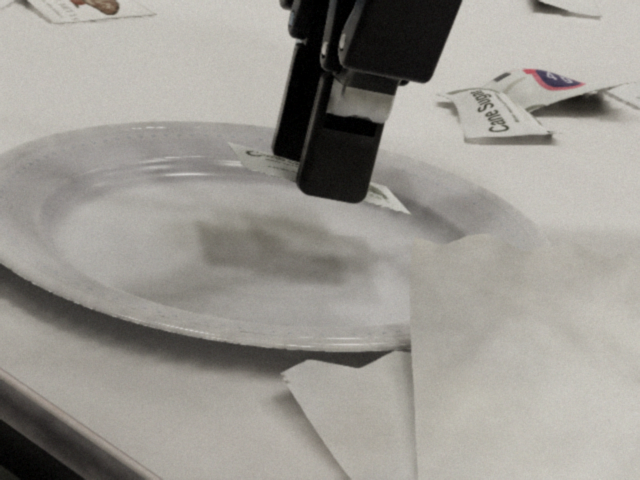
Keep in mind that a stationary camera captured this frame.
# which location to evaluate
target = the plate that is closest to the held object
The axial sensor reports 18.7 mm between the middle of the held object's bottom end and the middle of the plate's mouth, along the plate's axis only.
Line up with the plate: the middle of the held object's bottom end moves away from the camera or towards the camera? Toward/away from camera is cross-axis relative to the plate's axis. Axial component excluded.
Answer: Away
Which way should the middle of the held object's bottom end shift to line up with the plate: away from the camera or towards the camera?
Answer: Away
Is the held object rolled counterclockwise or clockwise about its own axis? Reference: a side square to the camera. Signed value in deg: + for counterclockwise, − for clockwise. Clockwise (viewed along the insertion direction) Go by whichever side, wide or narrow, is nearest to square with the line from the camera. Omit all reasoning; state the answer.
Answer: +16
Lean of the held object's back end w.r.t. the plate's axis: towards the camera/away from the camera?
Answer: Away
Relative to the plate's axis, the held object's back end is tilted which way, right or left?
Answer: Right
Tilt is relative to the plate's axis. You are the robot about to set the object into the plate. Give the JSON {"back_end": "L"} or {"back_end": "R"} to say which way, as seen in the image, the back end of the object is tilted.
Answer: {"back_end": "R"}
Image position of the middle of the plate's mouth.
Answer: (262, 221)
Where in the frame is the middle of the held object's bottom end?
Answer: (317, 179)
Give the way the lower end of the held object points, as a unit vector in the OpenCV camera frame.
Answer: [-0.31, 0.93, 0.19]
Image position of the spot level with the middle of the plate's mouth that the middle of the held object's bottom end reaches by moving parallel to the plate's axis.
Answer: (309, 234)
